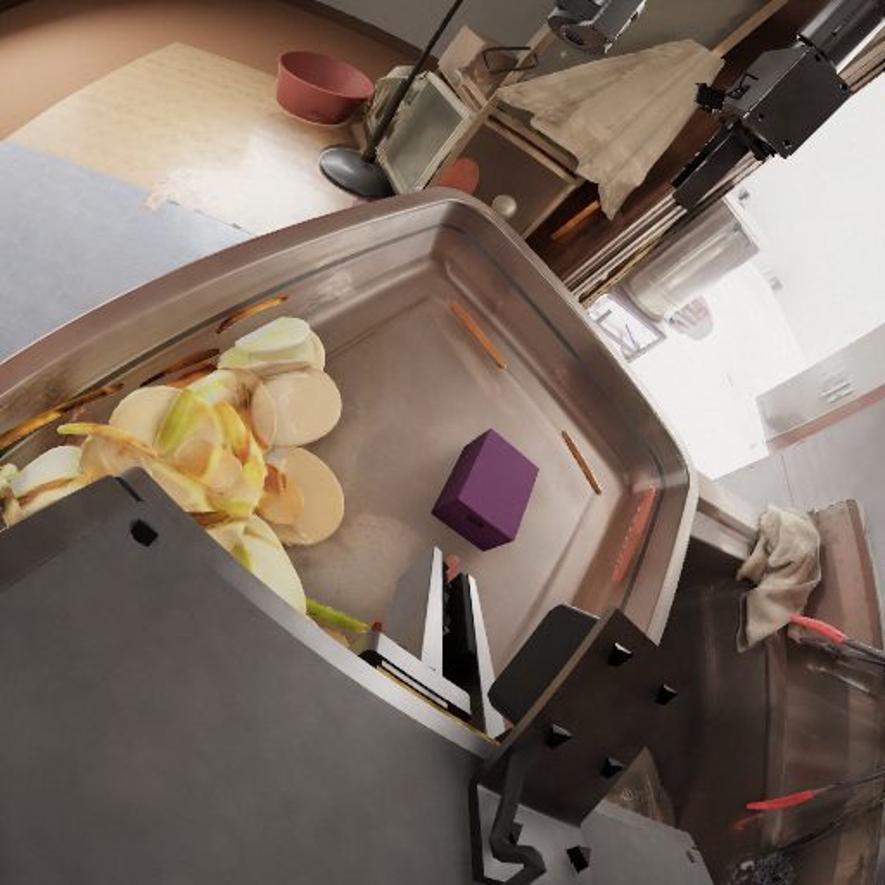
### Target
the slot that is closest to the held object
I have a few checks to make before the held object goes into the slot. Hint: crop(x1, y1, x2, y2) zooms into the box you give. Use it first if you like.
crop(400, 460, 580, 640)
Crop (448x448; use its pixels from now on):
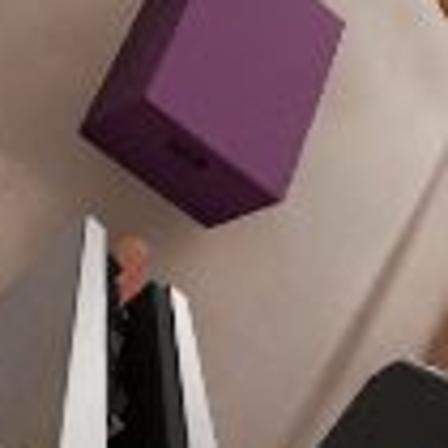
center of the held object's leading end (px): x=139, y=240
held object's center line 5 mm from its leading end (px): x=126, y=264
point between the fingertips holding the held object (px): x=90, y=301
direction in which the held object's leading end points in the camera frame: [0.43, -0.66, 0.61]
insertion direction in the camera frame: [0.38, -0.69, 0.62]
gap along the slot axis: 21.8 mm
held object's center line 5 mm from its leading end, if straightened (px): x=128, y=265
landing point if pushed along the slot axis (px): x=184, y=137
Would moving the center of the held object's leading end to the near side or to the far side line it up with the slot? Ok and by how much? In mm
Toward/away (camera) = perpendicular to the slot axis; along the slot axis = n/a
5.0 mm to the far side
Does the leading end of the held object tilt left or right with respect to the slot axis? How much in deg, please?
3.4 degrees right
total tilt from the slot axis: 3.4 degrees
